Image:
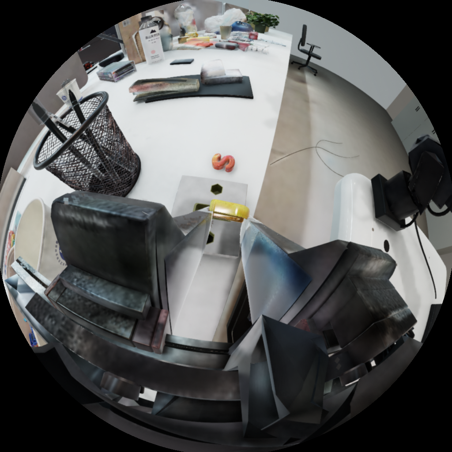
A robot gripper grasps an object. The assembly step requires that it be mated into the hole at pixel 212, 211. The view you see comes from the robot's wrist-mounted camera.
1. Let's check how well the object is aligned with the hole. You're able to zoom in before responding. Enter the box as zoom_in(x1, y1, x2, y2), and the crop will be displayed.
zoom_in(160, 150, 270, 260)
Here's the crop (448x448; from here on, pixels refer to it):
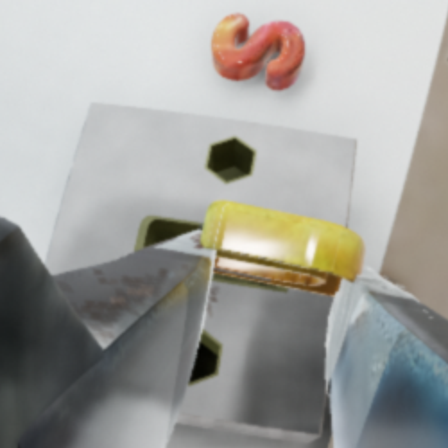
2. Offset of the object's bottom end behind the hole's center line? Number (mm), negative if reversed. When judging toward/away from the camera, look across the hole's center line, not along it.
-7.6
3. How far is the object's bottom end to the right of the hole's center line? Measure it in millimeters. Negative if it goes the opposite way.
10.9
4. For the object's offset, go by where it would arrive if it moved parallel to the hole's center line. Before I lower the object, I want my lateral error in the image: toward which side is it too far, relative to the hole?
The right.
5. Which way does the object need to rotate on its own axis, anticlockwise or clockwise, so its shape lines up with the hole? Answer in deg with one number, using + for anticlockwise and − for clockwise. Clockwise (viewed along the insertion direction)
1
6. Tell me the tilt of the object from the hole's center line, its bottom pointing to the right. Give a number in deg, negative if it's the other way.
-3
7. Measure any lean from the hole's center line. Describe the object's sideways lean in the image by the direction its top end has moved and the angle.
Right, 3°
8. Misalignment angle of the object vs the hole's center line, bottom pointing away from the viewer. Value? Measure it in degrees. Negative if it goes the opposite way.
9
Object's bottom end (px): (273, 263)
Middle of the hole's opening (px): (212, 252)
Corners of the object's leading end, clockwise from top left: (209, 229), (344, 256), (338, 297), (200, 270)
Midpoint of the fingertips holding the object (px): (272, 279)
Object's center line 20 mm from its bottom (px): (290, 237)
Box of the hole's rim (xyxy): [138, 218, 286, 288]
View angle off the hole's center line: 20°
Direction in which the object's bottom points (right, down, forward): [-0.11, 0.11, 0.99]
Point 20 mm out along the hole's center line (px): (208, 210)
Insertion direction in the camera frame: [-0.05, 0.26, 0.97]
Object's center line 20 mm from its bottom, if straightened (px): (282, 215)
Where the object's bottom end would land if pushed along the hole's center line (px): (268, 291)
